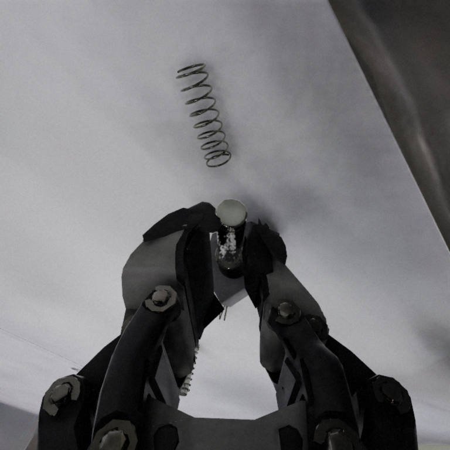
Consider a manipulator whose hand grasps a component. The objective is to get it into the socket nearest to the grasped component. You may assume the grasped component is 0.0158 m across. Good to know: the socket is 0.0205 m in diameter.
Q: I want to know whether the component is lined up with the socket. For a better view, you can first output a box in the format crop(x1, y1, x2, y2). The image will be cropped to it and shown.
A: crop(140, 170, 260, 290)
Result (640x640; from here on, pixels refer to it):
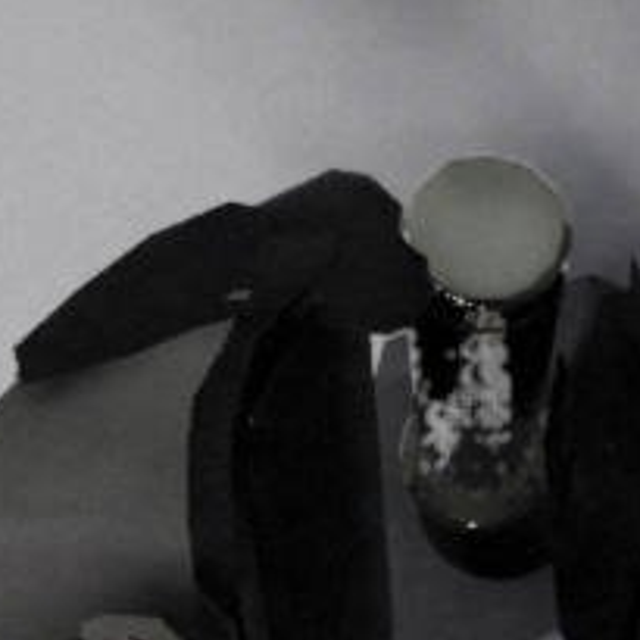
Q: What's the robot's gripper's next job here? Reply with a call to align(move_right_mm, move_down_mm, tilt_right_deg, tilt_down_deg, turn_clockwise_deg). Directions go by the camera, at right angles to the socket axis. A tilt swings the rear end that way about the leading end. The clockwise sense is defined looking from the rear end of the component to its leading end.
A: align(-0.3, 0.2, -16, 0, 0)
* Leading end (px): (475, 459)
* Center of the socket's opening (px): (502, 488)
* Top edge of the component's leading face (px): (475, 388)
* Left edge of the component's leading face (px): (400, 459)
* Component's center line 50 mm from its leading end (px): (483, 274)
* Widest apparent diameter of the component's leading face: 150 px
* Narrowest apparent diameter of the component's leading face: 144 px
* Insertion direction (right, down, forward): [0.29, 0.36, 0.89]
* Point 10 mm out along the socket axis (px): (479, 466)
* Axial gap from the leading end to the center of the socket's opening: 12 mm
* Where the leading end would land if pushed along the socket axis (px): (505, 487)
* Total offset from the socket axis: 0 mm
